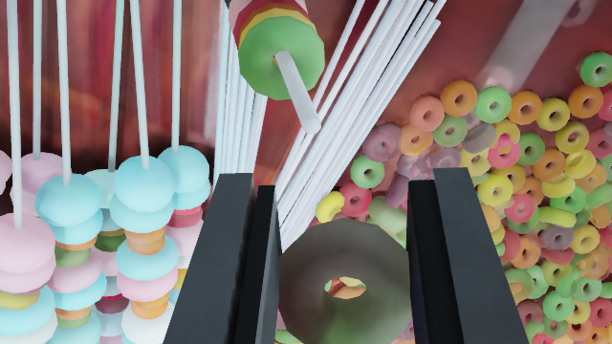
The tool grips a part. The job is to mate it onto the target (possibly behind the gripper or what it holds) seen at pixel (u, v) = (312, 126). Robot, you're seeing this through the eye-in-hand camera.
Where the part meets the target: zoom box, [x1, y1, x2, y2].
[170, 64, 450, 344]
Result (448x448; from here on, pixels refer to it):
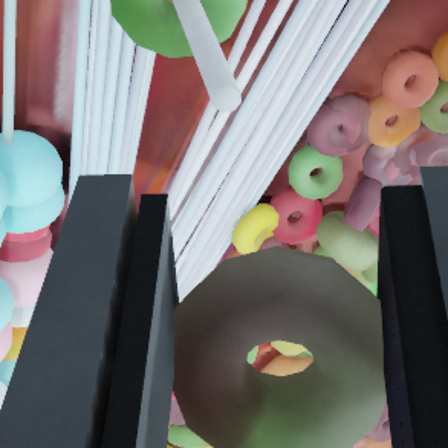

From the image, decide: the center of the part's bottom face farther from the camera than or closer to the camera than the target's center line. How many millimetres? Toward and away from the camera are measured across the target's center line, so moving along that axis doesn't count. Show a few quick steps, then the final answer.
Leading end at x=280, y=334, target at x=228, y=100
Gap along the axis ≈ 34.0 mm
Pushed straight on, it lands at x=206, y=141
Its miss has a component of 29.7 px farther from the camera
Scale that way ≈ 8.22 px/mm
Offset = 29.7 / 8.22 = 3.6 mm
So: Farther, 3.6 mm

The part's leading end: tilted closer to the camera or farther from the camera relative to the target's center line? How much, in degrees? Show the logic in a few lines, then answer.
Leading end at x=280, y=334
10 mm back along its center line: x=280, y=403
If it were straight, that would be at x=311, y=416
The difference has a component of 20.5 px closer to the camera
At about 10.04 px/mm, that's 20.5 / 10.04 = 2.0 mm
Its back end leans asin(2.0 / 10) = 12° that way, so its leading end points farther from the camera
So: Farther, 12°

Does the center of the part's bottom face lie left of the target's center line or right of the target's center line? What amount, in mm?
Left, 3.8 mm

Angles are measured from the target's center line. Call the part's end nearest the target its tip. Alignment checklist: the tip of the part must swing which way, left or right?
left

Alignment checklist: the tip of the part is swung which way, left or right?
right
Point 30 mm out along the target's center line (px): x=297, y=256
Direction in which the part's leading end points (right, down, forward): [0.05, -0.37, 0.93]
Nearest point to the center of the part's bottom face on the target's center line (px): x=310, y=283
